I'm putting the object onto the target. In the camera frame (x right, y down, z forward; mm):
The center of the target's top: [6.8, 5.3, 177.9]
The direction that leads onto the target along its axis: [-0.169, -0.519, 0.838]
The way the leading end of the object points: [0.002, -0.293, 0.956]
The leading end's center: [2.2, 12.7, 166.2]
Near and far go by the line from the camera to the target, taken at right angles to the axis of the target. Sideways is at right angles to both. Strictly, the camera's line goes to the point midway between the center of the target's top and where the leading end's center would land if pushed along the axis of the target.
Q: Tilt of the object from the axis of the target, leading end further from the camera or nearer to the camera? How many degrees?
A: further, 17°

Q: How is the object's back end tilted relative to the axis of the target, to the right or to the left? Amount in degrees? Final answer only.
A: left, 5°

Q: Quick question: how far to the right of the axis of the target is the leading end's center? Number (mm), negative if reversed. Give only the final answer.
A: -7
